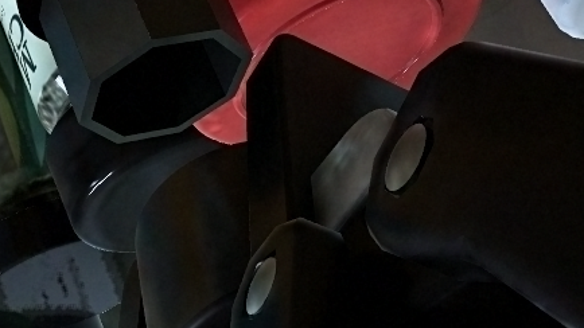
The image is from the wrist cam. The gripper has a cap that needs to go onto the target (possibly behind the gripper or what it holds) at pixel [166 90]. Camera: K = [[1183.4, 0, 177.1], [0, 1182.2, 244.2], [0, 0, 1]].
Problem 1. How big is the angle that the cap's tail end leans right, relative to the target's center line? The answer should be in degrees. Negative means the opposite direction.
-5
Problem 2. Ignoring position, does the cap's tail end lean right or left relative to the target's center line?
Left
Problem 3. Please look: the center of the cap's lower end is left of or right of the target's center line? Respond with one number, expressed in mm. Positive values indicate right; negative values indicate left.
+2.6
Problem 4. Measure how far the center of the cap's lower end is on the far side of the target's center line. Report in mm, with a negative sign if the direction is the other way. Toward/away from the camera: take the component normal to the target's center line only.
+1.9
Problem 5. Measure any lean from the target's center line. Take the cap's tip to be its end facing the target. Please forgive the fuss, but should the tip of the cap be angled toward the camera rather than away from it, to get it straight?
Yes
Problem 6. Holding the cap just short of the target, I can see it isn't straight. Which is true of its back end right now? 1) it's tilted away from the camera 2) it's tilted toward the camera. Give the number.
2
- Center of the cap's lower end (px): x=251, y=230
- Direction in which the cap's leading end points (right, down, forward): [-0.16, -0.69, 0.71]
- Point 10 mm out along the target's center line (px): x=196, y=161
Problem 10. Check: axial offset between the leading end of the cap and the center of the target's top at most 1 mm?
No
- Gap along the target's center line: 19.6 mm
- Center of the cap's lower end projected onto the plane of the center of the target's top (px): x=189, y=89
